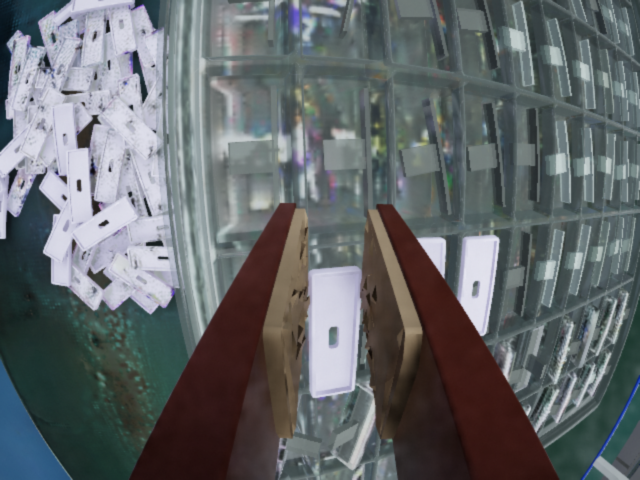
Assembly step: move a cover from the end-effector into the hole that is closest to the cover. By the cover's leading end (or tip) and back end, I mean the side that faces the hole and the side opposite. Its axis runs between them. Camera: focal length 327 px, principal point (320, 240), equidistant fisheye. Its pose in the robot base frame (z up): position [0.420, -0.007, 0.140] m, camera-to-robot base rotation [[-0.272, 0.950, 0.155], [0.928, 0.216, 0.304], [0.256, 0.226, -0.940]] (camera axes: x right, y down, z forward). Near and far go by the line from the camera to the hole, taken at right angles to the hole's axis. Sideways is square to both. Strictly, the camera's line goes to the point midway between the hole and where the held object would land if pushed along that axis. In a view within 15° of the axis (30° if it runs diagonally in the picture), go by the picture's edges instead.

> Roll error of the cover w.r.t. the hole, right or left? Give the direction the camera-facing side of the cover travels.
right
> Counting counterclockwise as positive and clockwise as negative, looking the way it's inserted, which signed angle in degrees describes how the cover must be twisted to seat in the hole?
2°
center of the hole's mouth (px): (351, 319)
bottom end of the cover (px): (331, 334)
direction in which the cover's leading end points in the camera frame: [-0.25, -0.26, 0.93]
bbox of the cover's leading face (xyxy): [307, 264, 358, 391]
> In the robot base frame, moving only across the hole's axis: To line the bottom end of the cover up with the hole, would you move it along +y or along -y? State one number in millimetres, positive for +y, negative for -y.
6.4
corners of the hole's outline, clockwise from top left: (309, 249), (389, 241), (383, 372), (315, 386)
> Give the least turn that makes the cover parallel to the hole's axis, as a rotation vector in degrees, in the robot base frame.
[0, -2, 0]
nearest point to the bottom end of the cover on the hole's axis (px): (357, 327)
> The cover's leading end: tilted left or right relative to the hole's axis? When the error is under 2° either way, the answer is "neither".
neither
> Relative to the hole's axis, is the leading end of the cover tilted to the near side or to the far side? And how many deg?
near side, 1°
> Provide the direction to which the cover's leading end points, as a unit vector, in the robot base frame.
[-0.03, 0.00, -1.00]
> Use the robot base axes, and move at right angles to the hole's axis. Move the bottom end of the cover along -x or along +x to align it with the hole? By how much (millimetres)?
-x, 2.7 mm
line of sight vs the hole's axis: 34°
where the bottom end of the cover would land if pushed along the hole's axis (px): (326, 325)
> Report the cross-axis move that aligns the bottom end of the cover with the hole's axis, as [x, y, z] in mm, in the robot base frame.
[-2.7, 6.4, 0.0]
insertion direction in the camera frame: [-0.26, -0.23, 0.94]
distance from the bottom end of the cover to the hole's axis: 6.9 mm
